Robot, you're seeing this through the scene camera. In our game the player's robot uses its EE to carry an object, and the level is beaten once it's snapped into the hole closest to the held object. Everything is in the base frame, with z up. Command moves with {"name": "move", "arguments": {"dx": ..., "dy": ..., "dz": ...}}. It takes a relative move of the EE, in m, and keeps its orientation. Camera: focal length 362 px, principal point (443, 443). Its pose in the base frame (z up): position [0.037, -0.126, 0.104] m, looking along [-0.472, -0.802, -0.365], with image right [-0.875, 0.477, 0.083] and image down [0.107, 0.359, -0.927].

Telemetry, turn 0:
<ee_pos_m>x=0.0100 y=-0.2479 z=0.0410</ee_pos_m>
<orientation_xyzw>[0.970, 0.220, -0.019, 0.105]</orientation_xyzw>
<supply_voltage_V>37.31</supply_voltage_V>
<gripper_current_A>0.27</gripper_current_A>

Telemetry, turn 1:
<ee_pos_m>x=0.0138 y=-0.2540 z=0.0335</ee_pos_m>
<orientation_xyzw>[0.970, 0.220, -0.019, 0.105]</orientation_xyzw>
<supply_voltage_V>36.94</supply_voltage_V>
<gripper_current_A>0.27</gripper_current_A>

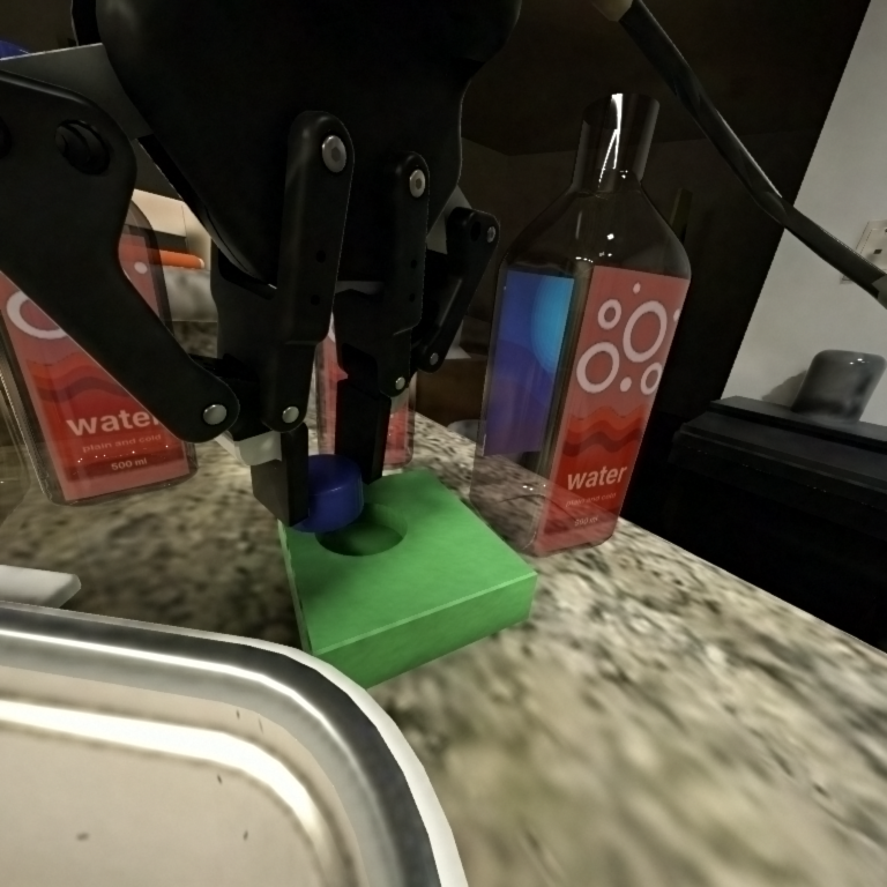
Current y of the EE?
-0.2540

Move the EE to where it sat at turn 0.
{"name": "move", "arguments": {"dx": -0.0038, "dy": 0.0061, "dz": 0.0075}}

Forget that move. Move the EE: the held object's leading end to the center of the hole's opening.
{"name": "move", "arguments": {"dx": -0.0117, "dy": 0.0134, "dz": -0.0034}}

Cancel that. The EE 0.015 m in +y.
{"name": "move", "arguments": {"dx": 0.0000, "dy": 0.0150, "dz": 0.0000}}
